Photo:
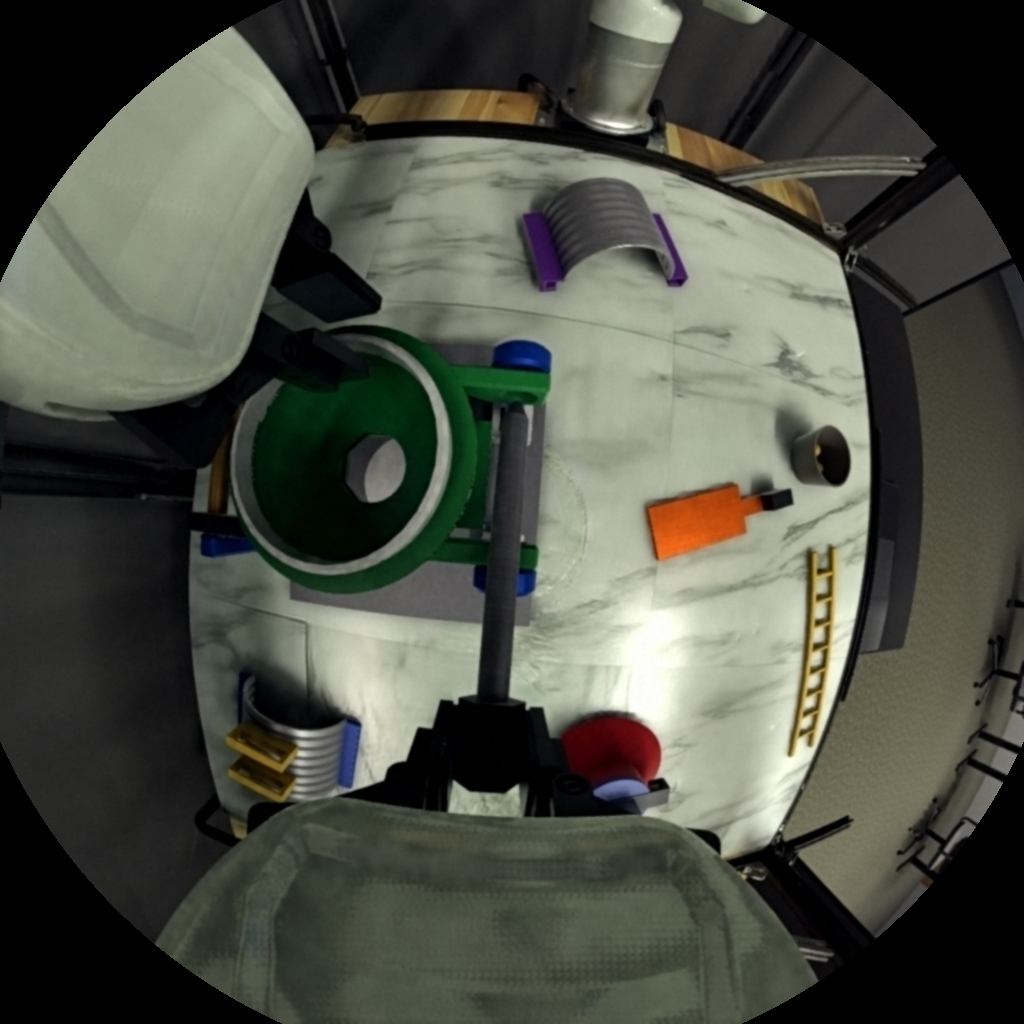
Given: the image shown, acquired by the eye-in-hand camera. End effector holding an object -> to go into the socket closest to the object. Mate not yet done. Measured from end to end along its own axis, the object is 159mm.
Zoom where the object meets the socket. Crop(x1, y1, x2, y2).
crop(460, 370, 570, 480)
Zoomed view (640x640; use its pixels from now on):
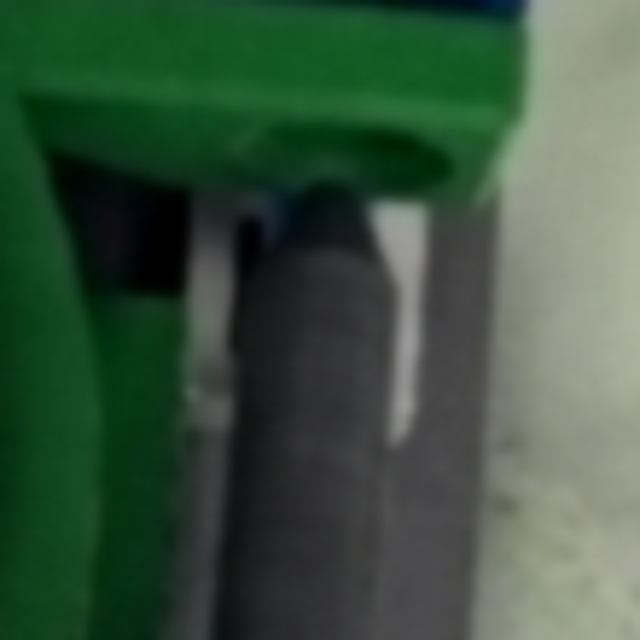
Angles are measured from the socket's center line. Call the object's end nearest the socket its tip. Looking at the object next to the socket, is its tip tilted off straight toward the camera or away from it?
Its tip is tilted off away from the camera.
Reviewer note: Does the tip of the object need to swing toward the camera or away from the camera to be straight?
The tip needs to swing 17.4° toward the camera.
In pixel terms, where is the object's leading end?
(331, 191)
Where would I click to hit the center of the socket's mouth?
(343, 158)
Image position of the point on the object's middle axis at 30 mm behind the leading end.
(302, 534)
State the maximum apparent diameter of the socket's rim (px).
203 px
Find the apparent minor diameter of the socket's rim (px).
62 px
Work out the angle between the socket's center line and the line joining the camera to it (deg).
72.1 degrees
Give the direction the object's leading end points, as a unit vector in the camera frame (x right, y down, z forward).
[0.08, -0.95, 0.31]
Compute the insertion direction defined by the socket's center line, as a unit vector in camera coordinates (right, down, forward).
[0.08, -1.00, 0.02]
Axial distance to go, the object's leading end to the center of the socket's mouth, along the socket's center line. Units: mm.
3.5 mm
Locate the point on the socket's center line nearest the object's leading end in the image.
(339, 199)
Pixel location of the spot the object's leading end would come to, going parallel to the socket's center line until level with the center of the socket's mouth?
(334, 150)
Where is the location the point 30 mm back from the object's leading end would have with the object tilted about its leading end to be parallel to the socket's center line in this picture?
(301, 569)
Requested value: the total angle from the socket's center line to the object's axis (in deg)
17.4 degrees
